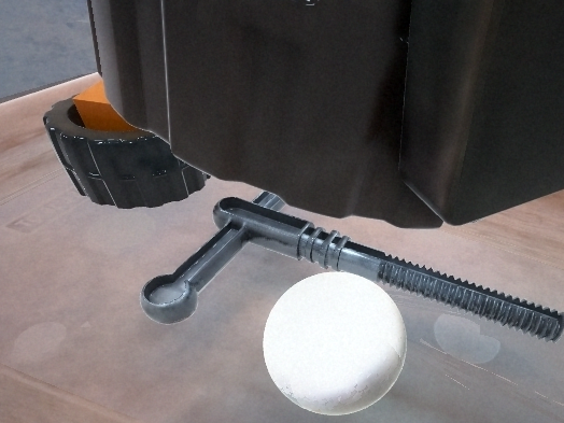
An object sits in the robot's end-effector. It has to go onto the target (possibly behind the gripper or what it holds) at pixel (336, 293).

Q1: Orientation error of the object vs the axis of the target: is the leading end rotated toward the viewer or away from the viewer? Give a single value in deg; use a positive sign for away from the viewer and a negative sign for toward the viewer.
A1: -3
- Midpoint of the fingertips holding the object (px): (365, 114)
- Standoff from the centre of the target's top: 33.7 mm
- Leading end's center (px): (329, 125)
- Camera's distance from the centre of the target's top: 8.1 cm
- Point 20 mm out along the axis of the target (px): (336, 215)
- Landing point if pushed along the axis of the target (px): (331, 276)
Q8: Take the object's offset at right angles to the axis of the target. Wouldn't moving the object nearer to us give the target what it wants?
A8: Yes
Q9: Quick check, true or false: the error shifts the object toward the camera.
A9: False
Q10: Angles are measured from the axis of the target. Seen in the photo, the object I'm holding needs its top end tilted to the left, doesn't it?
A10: Yes
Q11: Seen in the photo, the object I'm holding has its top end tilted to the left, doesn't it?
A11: No
